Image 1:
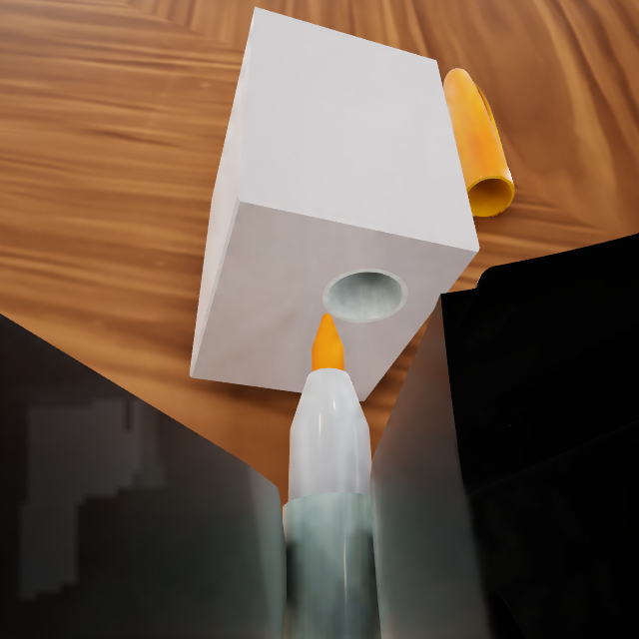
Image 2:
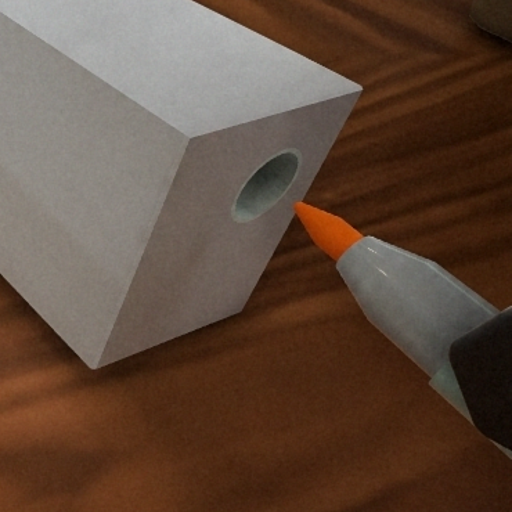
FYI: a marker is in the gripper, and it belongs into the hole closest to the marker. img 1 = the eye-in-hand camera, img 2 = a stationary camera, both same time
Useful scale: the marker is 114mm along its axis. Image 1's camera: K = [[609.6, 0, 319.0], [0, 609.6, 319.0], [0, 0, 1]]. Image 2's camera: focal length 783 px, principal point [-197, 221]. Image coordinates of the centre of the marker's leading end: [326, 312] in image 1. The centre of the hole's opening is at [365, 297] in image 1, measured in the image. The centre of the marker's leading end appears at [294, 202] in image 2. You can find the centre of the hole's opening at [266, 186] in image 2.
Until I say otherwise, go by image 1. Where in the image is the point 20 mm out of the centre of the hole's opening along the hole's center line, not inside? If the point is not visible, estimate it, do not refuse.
[373, 411]
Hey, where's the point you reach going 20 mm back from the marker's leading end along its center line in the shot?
[329, 457]
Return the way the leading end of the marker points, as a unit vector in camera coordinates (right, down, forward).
[-0.01, -0.89, 0.45]
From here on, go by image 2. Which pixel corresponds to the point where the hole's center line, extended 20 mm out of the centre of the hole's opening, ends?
[389, 267]
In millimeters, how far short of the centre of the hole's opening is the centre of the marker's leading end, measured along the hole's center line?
8.8 mm
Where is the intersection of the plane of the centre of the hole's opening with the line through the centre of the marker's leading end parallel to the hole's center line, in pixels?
[242, 168]
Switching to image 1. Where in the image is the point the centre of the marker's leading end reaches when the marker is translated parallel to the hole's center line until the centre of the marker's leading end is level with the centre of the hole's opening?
[325, 264]
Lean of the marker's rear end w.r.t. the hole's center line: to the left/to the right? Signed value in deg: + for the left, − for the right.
1
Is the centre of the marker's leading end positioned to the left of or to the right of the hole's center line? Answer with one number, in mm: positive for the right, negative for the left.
-5.7
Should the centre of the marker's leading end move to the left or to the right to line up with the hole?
Right
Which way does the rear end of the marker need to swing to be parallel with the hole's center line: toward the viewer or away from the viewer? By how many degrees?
9° toward
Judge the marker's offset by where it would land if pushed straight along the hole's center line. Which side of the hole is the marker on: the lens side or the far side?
the lens side
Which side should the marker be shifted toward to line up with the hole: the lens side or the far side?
the far side
